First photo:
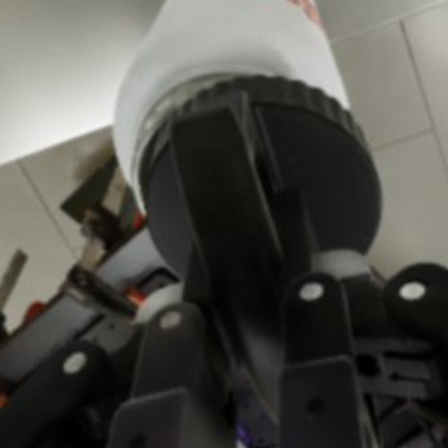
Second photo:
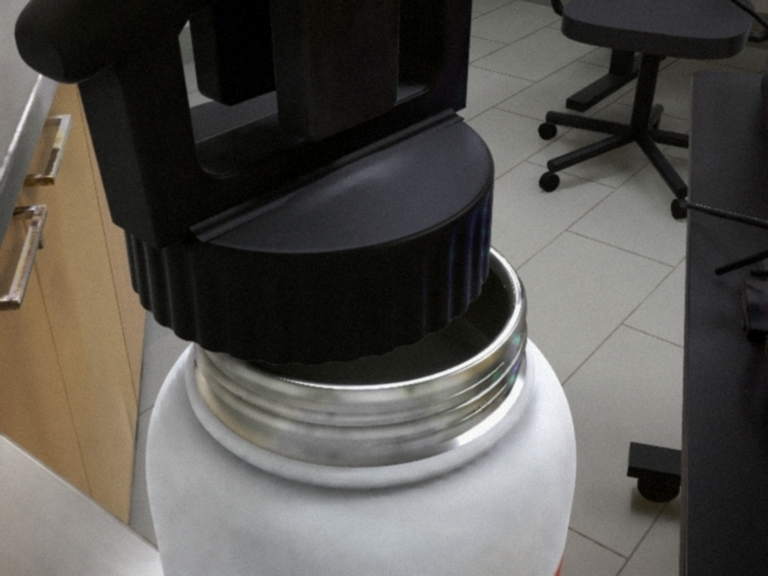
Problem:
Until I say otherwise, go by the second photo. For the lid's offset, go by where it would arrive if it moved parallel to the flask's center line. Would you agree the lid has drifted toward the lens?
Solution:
No
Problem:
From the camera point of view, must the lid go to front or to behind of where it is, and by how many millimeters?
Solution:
To front, 7.8 mm
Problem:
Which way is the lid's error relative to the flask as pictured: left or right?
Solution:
Left
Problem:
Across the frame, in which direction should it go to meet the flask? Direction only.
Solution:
right
